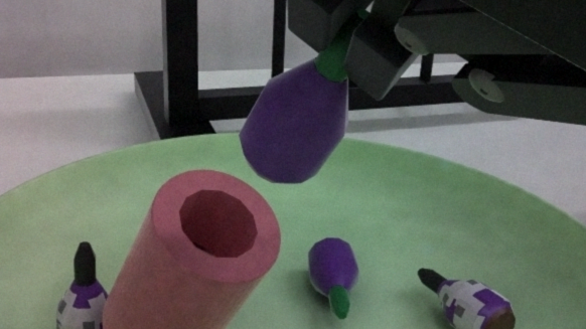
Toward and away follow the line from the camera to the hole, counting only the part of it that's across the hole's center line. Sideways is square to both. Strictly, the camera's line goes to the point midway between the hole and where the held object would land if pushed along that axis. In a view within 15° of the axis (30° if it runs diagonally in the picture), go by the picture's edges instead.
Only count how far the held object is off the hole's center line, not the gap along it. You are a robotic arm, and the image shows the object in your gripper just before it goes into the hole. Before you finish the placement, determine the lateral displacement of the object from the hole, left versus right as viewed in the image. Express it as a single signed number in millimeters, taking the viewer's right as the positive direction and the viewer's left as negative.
+3 mm
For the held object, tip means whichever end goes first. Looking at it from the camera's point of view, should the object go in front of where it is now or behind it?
behind
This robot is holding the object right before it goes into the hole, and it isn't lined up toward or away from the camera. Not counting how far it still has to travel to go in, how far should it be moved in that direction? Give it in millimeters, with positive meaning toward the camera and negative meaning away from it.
-5 mm
